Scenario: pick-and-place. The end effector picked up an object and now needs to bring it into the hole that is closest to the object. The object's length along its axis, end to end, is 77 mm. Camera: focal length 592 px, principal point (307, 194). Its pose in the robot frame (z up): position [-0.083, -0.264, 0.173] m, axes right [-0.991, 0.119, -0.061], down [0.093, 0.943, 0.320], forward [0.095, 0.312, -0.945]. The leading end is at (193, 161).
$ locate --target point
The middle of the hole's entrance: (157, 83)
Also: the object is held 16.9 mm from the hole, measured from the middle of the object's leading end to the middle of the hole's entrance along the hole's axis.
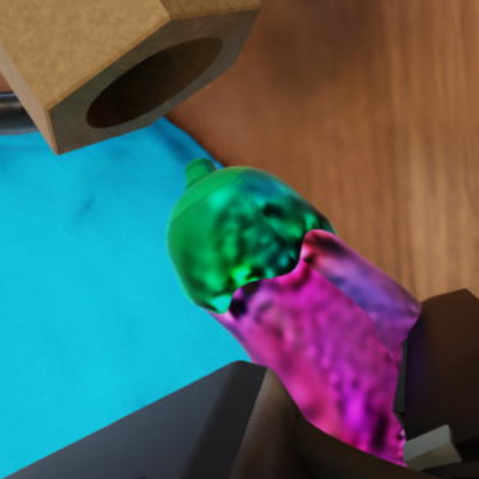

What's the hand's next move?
Shift the object 2.4 mm to the right and 5.3 mm away from the viewer. Then guide it straight in.

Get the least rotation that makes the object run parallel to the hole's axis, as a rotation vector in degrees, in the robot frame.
[0, 0, 0]

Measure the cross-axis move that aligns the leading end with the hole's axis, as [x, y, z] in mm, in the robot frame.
[-1.0, 1.1, -5.6]

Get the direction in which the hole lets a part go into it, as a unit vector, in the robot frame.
[0.47, -0.85, -0.25]

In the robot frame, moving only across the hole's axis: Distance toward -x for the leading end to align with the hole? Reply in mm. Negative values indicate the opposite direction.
1.0

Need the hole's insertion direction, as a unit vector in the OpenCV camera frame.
[-0.55, -0.83, 0.02]

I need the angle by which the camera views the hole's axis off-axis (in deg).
73°

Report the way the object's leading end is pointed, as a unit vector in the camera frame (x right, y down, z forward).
[-0.55, -0.83, 0.01]

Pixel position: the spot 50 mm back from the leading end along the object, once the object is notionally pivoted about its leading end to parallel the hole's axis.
(347, 394)

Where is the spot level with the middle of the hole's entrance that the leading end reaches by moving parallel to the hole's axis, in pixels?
(141, 83)
